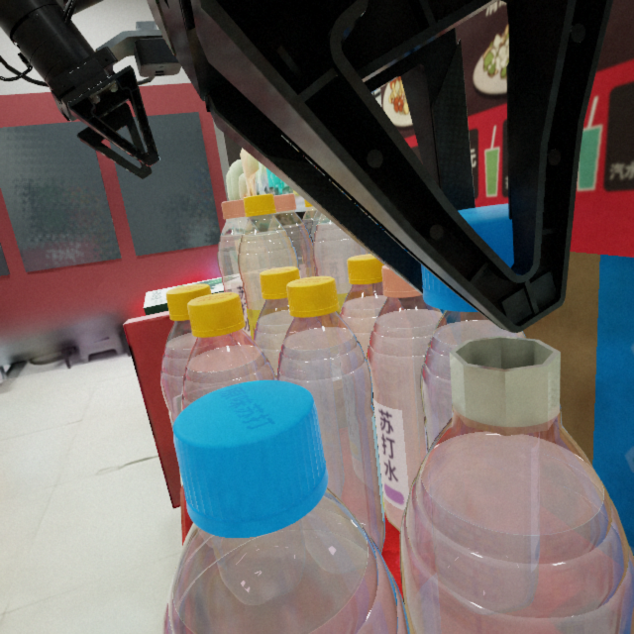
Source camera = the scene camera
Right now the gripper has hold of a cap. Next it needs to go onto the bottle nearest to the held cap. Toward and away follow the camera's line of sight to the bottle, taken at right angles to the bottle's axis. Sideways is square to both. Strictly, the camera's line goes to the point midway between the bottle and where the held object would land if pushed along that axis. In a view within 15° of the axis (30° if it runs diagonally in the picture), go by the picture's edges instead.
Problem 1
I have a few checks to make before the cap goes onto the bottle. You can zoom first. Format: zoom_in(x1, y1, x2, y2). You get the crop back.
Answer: zoom_in(394, 190, 634, 430)
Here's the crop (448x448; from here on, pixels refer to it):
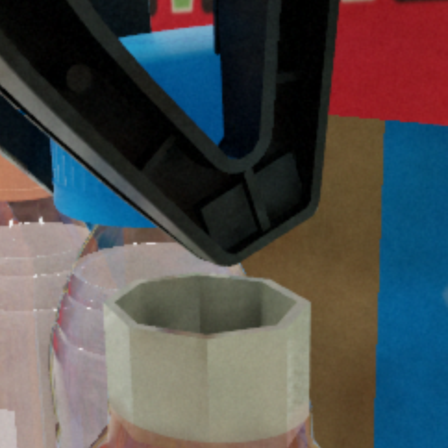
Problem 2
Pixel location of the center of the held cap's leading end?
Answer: (175, 190)
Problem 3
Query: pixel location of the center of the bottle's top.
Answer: (202, 302)
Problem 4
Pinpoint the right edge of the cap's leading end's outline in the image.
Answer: (310, 181)
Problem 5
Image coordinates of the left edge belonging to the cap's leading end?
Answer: (54, 198)
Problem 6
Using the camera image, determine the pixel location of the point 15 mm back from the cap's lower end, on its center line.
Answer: (168, 77)
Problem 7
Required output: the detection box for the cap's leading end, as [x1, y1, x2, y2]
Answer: [53, 160, 311, 228]
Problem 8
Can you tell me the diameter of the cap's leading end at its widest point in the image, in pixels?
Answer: 258 px
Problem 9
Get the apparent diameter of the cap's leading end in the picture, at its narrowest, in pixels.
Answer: 65 px
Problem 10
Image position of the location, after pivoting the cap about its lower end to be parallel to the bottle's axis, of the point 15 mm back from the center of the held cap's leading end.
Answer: (171, 76)
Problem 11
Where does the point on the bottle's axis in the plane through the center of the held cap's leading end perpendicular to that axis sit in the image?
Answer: (199, 190)
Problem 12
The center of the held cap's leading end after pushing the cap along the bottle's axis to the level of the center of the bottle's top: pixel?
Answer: (178, 301)
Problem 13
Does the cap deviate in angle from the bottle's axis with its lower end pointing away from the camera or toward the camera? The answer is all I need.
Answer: away
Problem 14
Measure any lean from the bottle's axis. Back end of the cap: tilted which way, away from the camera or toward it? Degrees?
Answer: Toward the camera, 2°
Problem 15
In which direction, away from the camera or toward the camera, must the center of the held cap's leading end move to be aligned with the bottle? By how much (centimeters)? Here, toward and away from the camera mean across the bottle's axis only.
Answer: 0.0 cm
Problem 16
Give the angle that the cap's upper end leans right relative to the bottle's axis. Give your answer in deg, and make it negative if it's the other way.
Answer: -2
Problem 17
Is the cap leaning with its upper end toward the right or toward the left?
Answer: Its upper end is leaning toward the left.
